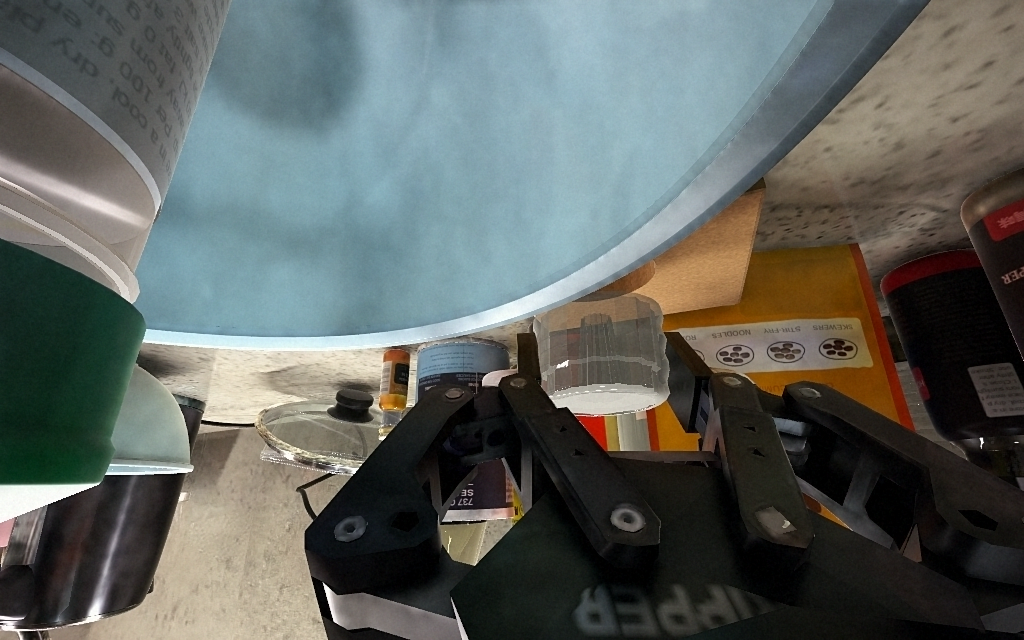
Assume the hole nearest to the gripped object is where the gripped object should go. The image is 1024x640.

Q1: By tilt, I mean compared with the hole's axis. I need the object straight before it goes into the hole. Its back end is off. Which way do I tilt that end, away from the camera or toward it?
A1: Away from the camera.
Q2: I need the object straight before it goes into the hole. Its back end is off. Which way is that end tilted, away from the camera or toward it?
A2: Toward the camera.
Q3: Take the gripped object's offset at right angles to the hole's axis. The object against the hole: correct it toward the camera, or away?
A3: away
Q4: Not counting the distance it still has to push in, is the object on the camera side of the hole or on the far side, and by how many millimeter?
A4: On the camera side, 3 mm.
